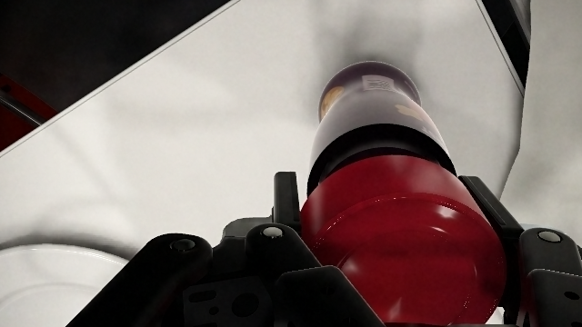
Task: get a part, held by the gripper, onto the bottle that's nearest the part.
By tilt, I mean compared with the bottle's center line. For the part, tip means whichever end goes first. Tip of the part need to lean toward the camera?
No
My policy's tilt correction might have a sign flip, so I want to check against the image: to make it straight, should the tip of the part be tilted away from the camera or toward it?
The tip should be tilted away from the camera.
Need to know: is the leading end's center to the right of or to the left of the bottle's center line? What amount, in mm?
left, 1 mm
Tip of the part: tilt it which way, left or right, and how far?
5° to the right
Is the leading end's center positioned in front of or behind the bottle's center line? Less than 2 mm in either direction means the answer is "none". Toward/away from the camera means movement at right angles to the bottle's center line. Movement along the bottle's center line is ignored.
in front
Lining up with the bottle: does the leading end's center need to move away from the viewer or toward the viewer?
away
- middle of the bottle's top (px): [384, 210]
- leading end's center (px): [386, 238]
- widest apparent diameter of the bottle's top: 138 px
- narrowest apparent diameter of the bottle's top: 121 px
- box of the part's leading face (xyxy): [294, 154, 478, 311]
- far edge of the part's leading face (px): [396, 310]
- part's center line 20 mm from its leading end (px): [400, 284]
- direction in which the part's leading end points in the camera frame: [-0.02, -0.42, 0.91]
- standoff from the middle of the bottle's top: 23 mm
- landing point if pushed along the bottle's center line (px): [380, 201]
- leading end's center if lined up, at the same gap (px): [389, 248]
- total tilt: 6°
